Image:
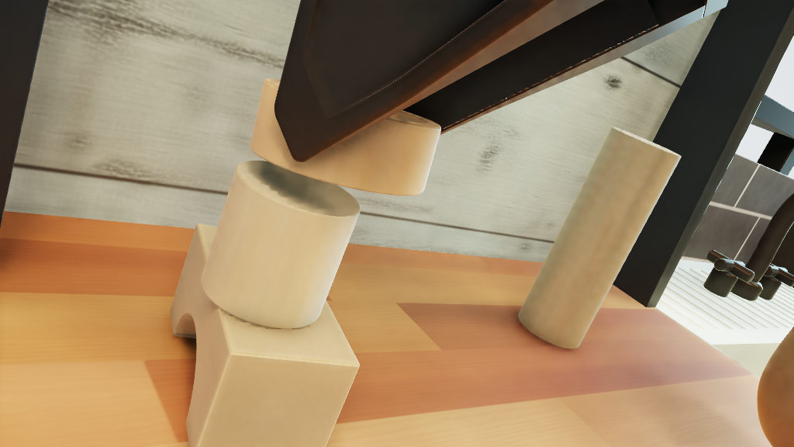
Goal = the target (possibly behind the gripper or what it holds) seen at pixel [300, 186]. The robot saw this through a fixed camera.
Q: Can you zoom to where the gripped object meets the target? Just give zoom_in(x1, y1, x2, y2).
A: zoom_in(140, 10, 460, 330)
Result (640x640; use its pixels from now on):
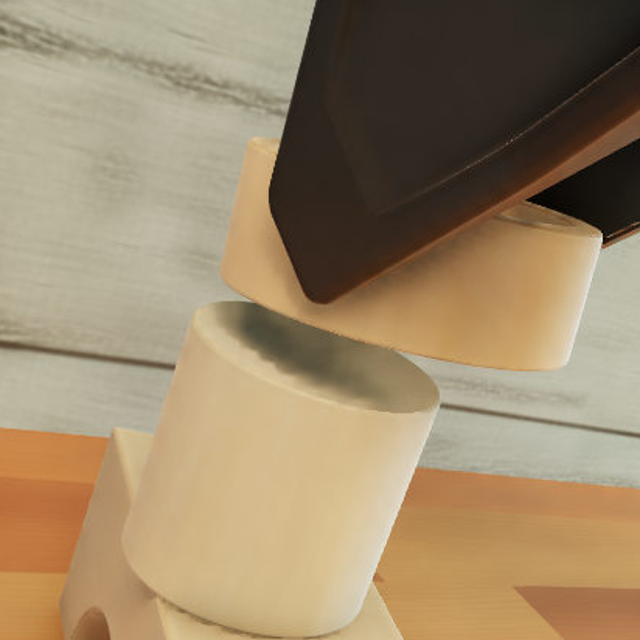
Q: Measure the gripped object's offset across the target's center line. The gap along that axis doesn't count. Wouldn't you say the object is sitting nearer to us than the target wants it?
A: No
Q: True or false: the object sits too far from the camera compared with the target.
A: True
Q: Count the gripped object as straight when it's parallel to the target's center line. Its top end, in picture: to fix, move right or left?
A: right
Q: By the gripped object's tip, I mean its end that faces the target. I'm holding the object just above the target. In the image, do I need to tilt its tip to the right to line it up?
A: No
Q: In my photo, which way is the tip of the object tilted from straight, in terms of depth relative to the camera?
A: Toward the camera
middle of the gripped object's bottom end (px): (396, 316)
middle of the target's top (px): (320, 353)
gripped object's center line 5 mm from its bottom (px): (407, 273)
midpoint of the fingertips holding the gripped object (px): (390, 249)
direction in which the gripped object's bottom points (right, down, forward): [-0.26, 0.94, 0.23]
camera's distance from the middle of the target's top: 14.6 cm
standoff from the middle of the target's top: 6.0 mm
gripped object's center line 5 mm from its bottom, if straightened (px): (411, 275)
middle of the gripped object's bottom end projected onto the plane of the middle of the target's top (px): (378, 363)
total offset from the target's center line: 7.6 mm
